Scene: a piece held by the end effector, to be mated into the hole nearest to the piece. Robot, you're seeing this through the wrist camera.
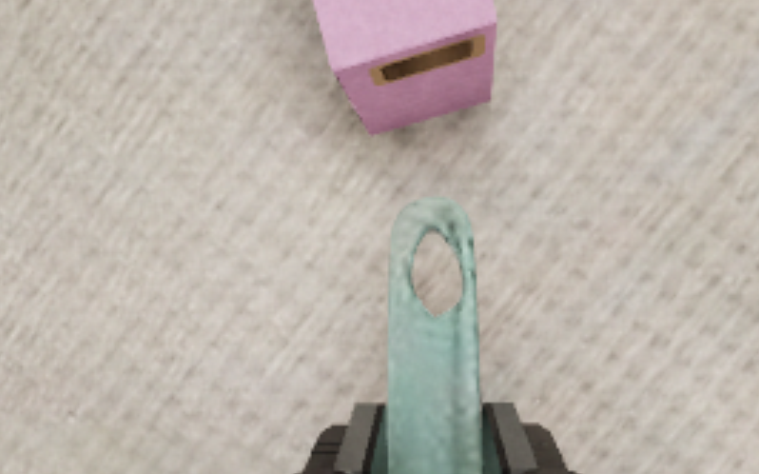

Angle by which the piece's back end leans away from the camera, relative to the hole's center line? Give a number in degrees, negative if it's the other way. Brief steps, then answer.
If it were straight, the piece would be seen about 80° from end-on
It's seen about 79° from end-on
Its back end leans 80 - 79 = 1° towards the camera, so its leading end points away from the camera
So: -1
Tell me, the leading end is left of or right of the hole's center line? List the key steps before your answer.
Leading end at [432, 198], hole at [428, 61]
Gap along the axis ≈ 30.6 mm
Pushed straight in, it lands at [397, 65]
Its miss has a component of 30.3 px left
Scale that way ≈ 4.44 px/mm
Offset = 30.3 / 4.44 = 6.8 mm
So: left
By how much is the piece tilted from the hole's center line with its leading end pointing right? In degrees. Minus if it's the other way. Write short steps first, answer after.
Leading end at [432, 198]
50 mm back along its center line: [435, 419]
If it were straight, that would be at [488, 411]
The difference has a component of 52.8 px left
At about 4.36 px/mm, that's 52.8 / 4.36 = 12.1 mm
Its back end leans asin(12.1 / 50) = 14° that way, so its leading end points right
So: 14
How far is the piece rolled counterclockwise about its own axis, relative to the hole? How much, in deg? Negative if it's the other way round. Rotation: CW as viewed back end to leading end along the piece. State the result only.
-4
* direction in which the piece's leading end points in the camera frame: [-0.01, -1.00, -0.04]
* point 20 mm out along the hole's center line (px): [450, 147]
